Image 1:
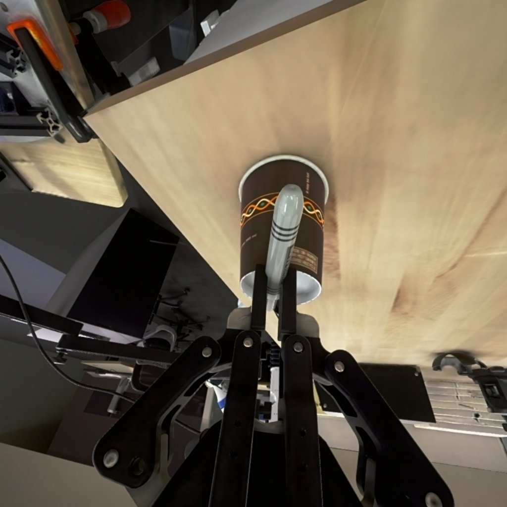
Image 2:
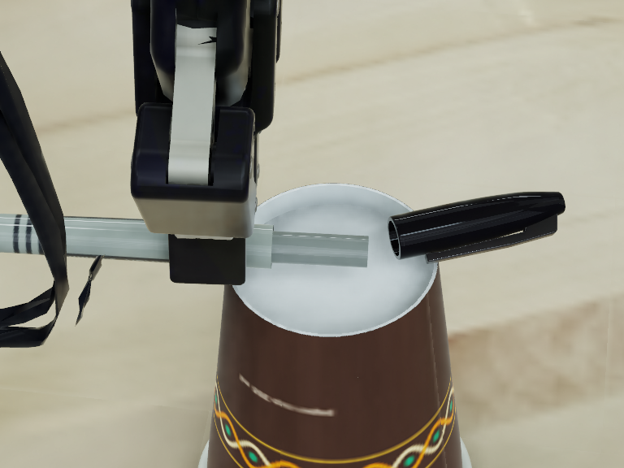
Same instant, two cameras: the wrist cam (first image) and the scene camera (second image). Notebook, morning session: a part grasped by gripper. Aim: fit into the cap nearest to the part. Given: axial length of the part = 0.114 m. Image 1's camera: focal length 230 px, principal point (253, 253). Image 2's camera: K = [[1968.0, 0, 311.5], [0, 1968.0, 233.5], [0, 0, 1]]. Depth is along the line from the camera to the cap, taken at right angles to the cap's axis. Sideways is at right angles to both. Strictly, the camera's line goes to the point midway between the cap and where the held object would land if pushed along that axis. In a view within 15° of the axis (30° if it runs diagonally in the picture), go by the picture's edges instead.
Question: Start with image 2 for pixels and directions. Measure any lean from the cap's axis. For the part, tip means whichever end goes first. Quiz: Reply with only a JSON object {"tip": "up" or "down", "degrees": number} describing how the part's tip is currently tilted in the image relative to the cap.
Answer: {"tip": "down", "degrees": 15}
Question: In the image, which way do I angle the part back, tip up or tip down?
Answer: Tip up
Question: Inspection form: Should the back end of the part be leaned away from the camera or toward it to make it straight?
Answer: The back end should be leaned 10° toward the camera.
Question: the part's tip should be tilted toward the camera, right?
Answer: no
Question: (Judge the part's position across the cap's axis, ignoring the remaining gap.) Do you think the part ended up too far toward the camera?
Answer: Yes
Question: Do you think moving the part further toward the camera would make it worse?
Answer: Yes
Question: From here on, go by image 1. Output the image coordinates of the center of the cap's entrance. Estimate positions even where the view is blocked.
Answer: (280, 306)
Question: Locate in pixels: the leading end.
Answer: (269, 305)
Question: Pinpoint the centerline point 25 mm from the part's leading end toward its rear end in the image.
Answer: (271, 292)
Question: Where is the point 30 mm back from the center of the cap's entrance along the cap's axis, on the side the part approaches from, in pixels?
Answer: (271, 288)
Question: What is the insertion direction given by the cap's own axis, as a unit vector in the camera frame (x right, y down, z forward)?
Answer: [0.29, 0.59, 0.75]
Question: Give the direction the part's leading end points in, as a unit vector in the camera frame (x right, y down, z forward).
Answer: [-0.01, 0.55, 0.84]
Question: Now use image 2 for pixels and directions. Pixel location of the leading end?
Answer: (367, 251)
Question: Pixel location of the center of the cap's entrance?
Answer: (393, 238)
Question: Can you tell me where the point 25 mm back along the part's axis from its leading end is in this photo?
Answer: (278, 247)
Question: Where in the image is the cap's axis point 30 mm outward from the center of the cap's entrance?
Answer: (292, 260)
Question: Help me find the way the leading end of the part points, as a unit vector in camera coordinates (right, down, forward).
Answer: [1.00, 0.05, -0.01]
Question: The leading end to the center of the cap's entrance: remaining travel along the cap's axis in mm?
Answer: 9.7 mm
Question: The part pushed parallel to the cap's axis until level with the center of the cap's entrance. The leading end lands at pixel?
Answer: (400, 244)
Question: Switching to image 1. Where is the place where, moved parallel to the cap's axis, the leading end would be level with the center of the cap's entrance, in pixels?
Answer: (272, 310)
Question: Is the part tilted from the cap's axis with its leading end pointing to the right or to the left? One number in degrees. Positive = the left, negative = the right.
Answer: +14
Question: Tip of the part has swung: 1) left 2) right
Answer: 1
